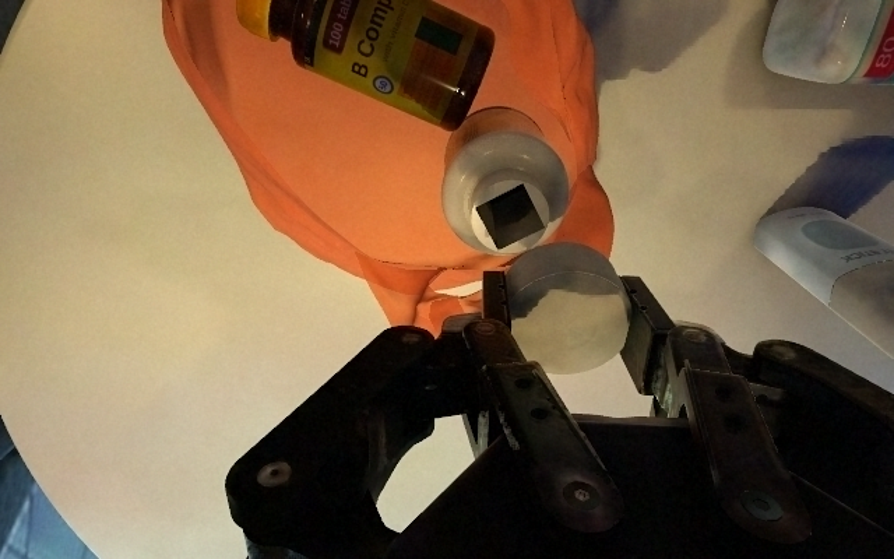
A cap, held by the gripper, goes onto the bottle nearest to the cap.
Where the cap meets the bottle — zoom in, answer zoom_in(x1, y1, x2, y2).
zoom_in(400, 100, 650, 350)
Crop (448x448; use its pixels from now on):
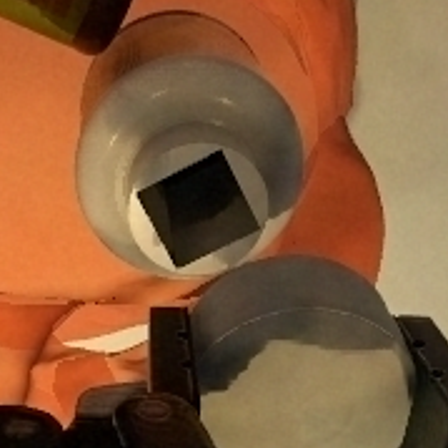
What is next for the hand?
Tilt the cap's rear end 4 degrees to the right and 4 degrees toward the viewer, pivoting on its leading end. Shift the cap 8.9 mm to the left and 13.7 mm toward the viewer. Then guide it straight on.
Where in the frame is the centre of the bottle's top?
[198, 211]
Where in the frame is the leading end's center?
[286, 344]
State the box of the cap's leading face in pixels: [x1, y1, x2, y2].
[183, 254, 392, 424]
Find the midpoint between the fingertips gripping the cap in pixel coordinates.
[282, 357]
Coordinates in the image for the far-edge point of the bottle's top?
[217, 272]
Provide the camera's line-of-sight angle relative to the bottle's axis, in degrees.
22
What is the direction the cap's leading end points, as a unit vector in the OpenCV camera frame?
[0.06, -0.54, 0.84]
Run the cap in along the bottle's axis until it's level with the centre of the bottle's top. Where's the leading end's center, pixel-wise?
[253, 252]
